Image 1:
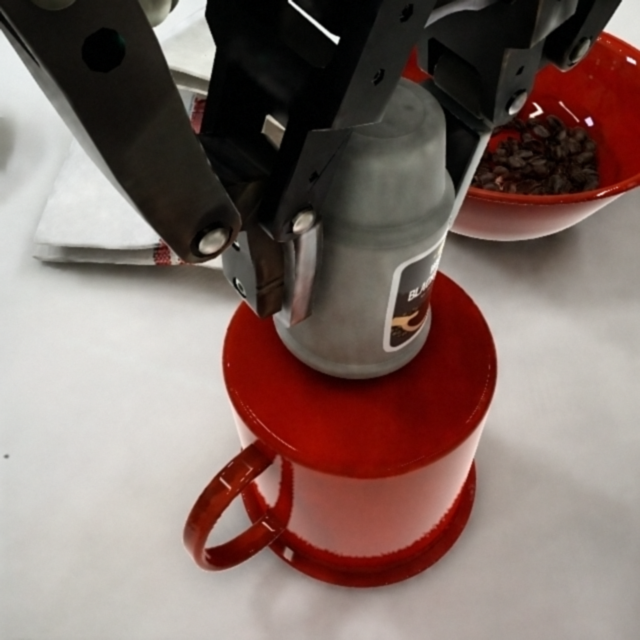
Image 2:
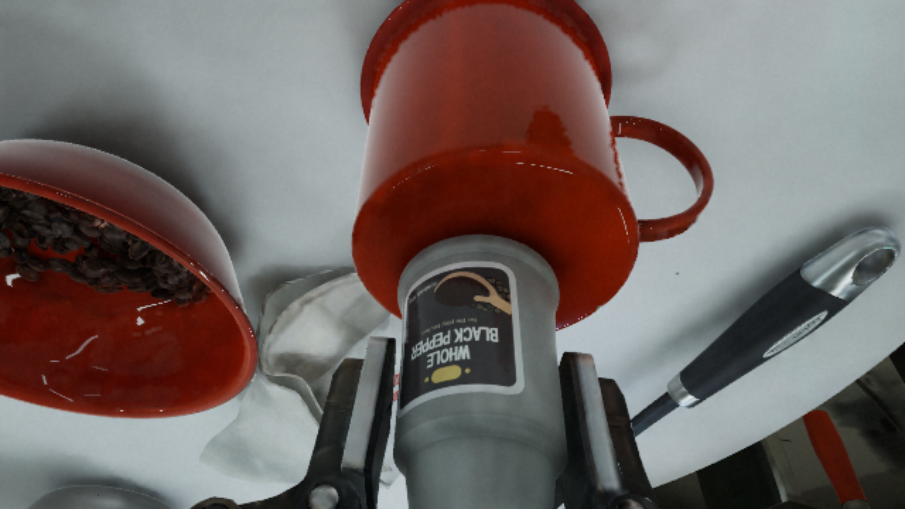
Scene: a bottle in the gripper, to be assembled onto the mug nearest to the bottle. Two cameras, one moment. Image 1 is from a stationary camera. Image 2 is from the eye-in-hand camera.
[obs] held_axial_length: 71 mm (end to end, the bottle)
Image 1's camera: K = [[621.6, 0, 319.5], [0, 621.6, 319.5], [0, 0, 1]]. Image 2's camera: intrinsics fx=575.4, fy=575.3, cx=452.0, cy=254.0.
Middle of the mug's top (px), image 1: [360, 342]
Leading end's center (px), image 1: [350, 313]
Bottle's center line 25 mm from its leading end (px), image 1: [357, 257]
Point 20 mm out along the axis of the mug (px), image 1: [363, 297]
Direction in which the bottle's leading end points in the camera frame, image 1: [-0.03, 0.57, 0.82]
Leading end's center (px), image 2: [477, 292]
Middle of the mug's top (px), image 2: [492, 266]
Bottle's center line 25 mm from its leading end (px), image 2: [478, 365]
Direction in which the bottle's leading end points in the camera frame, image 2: [0.02, -0.69, 0.72]
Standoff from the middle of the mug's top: 2.8 mm
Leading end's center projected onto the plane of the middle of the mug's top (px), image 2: [477, 284]
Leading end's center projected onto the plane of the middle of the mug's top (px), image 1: [350, 319]

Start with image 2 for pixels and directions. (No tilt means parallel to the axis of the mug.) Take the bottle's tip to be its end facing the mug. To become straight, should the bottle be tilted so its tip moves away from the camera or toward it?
It should be tilted so its tip moves toward the camera.

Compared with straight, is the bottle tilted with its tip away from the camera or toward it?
It's tilted with its tip away from the camera.

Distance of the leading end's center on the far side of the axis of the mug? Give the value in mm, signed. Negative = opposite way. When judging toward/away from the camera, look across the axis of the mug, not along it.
7.8

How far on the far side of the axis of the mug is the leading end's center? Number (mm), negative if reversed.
7.8

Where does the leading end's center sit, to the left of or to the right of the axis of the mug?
Left

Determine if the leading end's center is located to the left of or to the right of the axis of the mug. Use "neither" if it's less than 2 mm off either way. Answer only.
Left
